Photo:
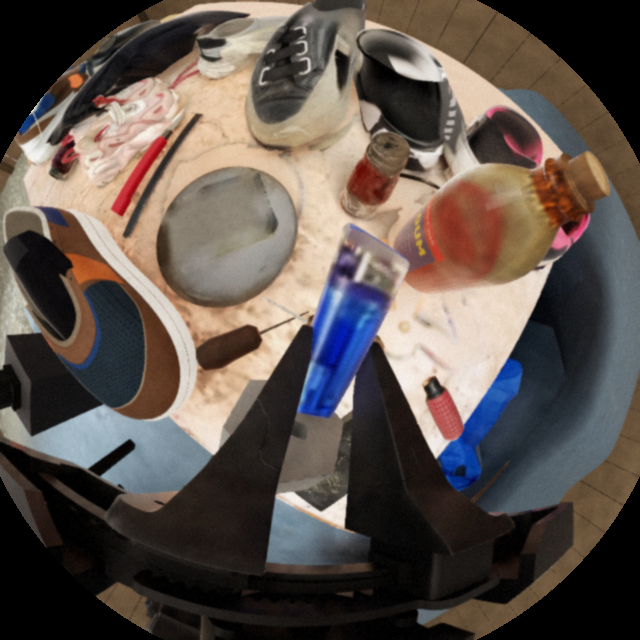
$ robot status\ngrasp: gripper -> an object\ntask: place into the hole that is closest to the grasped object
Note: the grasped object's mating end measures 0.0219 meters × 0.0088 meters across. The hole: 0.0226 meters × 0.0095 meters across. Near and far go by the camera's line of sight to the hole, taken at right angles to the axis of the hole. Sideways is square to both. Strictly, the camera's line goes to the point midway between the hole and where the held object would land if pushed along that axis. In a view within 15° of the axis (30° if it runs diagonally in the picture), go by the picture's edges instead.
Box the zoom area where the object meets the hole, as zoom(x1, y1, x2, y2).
zoom(240, 250, 500, 510)
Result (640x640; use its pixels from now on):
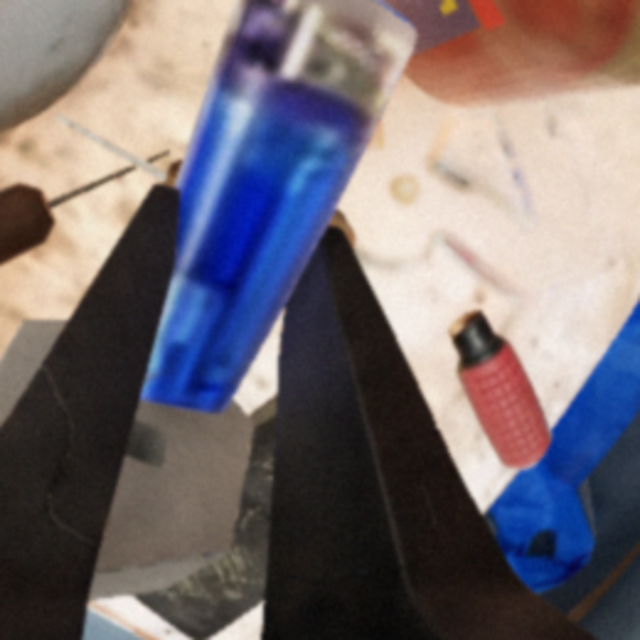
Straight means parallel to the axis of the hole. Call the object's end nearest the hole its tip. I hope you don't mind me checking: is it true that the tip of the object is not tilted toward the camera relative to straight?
No
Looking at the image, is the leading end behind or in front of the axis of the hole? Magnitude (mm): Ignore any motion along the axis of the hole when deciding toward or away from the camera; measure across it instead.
0.2 mm in front
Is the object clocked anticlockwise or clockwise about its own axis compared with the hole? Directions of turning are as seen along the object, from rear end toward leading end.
anticlockwise
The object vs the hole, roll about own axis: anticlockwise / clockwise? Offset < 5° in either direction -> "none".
anticlockwise
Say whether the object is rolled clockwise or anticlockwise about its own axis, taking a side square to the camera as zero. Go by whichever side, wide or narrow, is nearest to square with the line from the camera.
anticlockwise
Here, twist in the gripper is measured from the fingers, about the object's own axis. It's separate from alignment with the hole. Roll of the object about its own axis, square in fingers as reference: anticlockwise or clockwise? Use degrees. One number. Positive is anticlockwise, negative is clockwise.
-0.9
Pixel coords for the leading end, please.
(168, 392)
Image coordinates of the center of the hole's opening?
(120, 432)
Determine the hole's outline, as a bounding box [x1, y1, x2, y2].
[73, 398, 165, 466]
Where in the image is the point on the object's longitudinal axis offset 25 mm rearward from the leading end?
(208, 302)
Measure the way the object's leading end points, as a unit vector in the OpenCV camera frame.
[-0.29, 0.82, 0.49]
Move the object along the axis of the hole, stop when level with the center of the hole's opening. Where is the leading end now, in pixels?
(132, 441)
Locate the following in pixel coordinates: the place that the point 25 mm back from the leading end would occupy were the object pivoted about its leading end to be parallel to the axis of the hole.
(223, 317)
